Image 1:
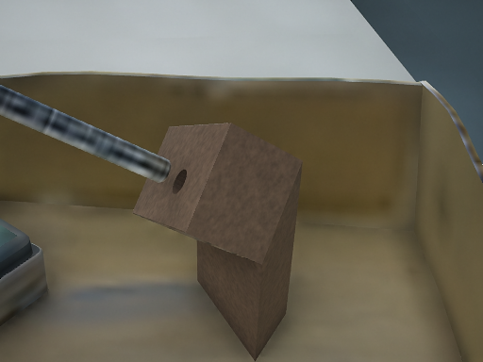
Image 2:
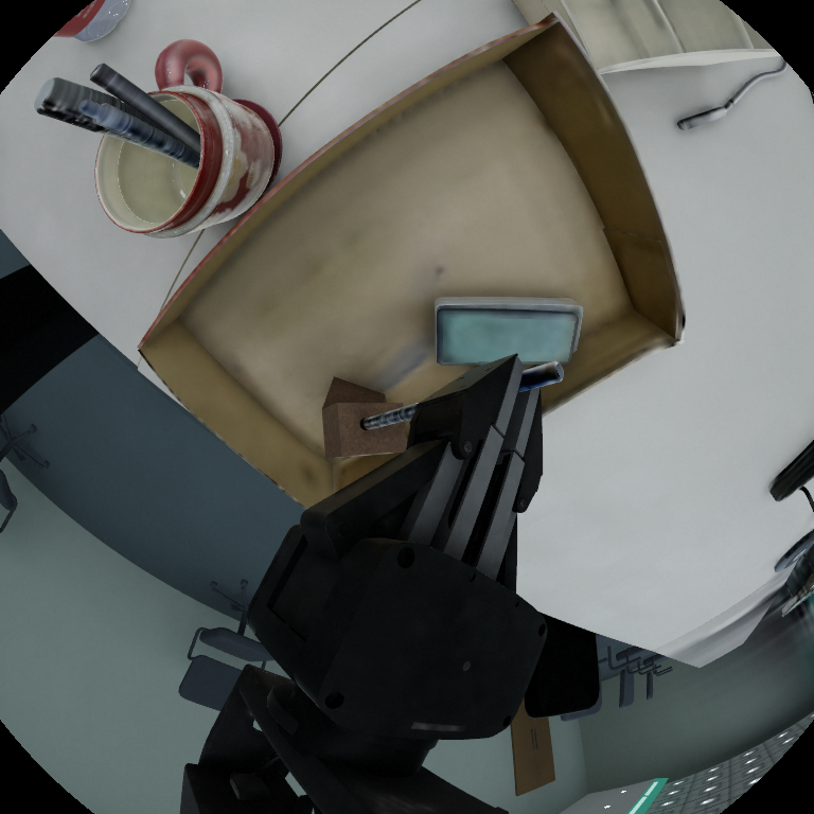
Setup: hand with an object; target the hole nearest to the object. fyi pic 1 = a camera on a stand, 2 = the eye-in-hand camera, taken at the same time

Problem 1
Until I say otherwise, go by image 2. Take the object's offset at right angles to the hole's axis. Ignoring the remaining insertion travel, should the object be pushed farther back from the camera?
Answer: Yes.
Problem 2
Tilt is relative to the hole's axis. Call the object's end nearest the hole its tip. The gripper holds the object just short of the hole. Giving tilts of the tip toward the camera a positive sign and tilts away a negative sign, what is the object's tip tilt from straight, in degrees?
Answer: +4°
